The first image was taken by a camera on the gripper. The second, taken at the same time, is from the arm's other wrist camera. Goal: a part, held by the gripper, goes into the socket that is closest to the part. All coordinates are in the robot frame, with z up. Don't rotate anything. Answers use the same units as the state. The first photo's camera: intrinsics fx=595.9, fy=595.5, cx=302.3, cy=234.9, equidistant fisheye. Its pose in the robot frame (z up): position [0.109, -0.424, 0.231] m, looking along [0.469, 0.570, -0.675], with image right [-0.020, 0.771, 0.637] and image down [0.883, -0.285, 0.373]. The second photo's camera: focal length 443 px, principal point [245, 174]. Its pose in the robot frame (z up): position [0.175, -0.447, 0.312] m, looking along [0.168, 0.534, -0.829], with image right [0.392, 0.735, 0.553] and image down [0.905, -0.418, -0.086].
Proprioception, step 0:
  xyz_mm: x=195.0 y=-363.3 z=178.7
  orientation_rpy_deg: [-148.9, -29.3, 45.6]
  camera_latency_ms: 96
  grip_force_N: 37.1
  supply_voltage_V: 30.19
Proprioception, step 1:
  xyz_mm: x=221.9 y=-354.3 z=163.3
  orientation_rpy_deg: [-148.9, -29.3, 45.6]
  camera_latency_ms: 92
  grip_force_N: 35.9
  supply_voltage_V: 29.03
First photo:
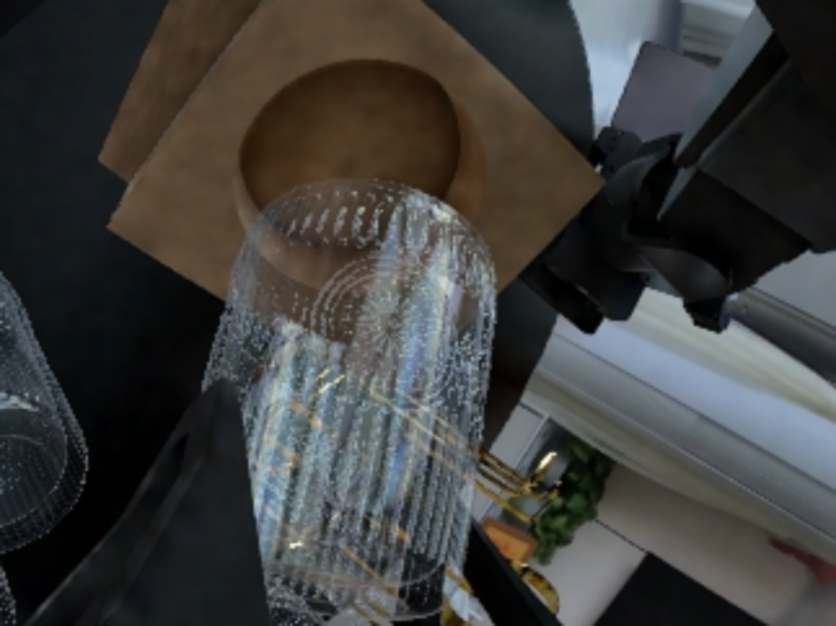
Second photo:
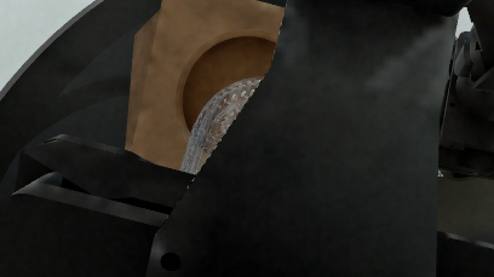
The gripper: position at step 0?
x=195.0 y=-363.3 z=178.7
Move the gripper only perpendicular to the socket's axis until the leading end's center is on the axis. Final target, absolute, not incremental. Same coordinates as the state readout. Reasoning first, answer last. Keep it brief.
Now at x=221.9 y=-354.3 z=163.3
Move by x=-24.0 y=-0.6 z=-0.5
x: 221.9 - 24.0 = 197.9
y: -354.3 - 0.6 = -354.9
z: 163.3 - 0.5 = 162.8
Answer: x=197.9 y=-354.9 z=162.8
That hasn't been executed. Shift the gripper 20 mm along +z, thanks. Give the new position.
x=221.9 y=-354.3 z=183.3
